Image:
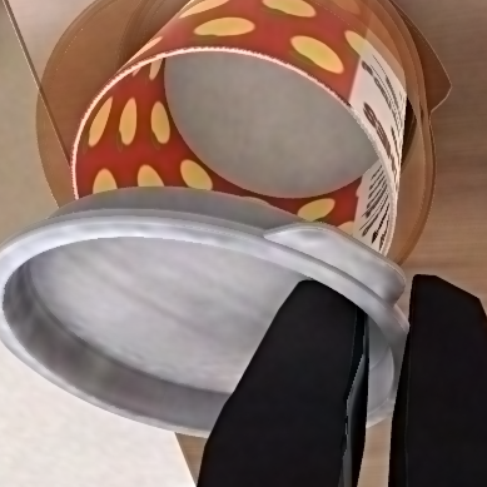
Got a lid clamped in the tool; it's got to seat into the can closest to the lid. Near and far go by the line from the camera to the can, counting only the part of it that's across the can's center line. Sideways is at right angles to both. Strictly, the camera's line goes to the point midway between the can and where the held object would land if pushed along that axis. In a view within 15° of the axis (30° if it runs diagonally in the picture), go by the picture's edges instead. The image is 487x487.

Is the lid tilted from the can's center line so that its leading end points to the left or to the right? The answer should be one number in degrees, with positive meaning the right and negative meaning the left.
-7.6
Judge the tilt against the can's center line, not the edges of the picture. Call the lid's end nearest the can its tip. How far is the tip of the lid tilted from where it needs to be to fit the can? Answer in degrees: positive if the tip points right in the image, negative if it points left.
-7.6°
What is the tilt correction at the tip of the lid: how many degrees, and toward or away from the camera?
17.5° away from the camera
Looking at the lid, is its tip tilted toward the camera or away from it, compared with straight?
toward
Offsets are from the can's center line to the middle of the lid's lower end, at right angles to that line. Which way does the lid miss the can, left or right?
right
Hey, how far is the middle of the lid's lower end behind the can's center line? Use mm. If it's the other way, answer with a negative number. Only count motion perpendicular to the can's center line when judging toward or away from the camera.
3
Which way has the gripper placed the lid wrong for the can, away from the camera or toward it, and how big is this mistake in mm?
Away from the camera, 3 mm.
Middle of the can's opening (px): [230, 204]
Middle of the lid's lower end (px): [214, 305]
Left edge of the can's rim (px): [78, 139]
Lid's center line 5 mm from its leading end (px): [207, 332]
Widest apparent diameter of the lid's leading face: 375 px
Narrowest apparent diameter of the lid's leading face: 192 px
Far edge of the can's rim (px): [184, 314]
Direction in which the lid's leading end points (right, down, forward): [0.11, -0.76, 0.64]
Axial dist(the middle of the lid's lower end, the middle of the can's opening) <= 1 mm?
No
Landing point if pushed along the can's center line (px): [247, 223]
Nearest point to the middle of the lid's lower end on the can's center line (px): [193, 283]
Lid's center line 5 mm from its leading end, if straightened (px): [206, 325]
